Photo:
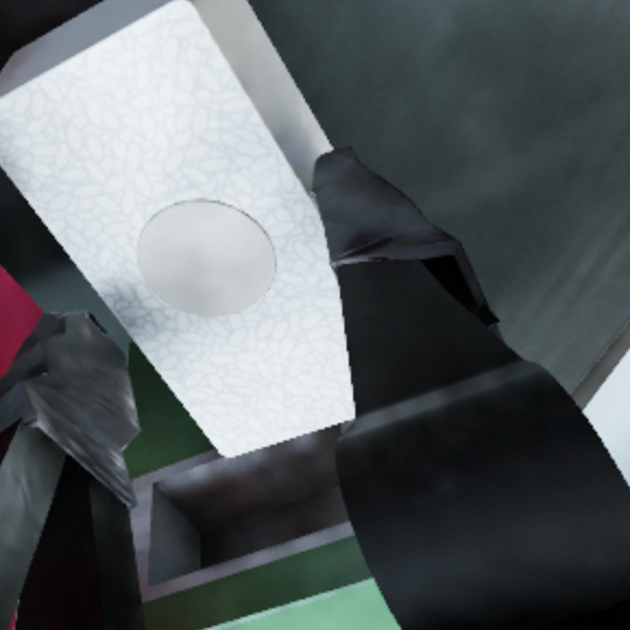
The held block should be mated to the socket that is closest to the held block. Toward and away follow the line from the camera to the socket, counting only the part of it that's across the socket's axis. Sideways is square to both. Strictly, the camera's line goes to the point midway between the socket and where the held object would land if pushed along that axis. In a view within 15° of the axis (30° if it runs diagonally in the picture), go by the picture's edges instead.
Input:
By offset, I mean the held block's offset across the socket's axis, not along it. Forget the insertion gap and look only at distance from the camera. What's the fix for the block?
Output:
Move it toward the camera.

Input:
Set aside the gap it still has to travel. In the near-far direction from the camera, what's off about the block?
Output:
It's too far from the camera.

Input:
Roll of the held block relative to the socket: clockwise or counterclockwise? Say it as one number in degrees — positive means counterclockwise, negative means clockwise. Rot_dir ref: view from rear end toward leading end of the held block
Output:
-5

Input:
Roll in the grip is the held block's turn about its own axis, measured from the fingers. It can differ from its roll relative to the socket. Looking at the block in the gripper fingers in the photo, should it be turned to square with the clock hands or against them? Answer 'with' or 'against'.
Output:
against

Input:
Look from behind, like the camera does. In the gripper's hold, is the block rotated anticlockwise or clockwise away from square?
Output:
It's rotated clockwise by 6 degrees.

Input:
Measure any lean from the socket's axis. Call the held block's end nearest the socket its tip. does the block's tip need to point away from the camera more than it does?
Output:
yes

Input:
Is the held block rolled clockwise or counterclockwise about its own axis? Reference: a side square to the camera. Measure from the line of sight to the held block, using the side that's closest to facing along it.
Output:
Clockwise

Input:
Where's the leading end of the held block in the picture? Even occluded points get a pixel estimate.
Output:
(327, 386)

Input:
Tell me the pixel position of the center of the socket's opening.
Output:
(244, 500)

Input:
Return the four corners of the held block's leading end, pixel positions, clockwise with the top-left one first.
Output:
(241, 379), (428, 311), (429, 395), (226, 461)

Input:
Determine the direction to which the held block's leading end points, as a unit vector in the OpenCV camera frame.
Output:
[0.53, 0.73, 0.43]

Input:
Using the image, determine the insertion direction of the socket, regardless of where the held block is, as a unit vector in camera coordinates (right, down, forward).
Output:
[0.52, 0.64, 0.56]

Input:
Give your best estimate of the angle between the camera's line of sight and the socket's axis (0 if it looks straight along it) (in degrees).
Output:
46 degrees

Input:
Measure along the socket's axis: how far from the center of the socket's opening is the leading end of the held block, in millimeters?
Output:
5.8 mm

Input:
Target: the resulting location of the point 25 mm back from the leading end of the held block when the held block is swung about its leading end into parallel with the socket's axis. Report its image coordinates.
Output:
(254, 287)

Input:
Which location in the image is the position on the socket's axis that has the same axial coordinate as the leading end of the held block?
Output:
(226, 481)

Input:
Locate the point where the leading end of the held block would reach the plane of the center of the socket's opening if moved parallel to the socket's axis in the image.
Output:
(342, 407)
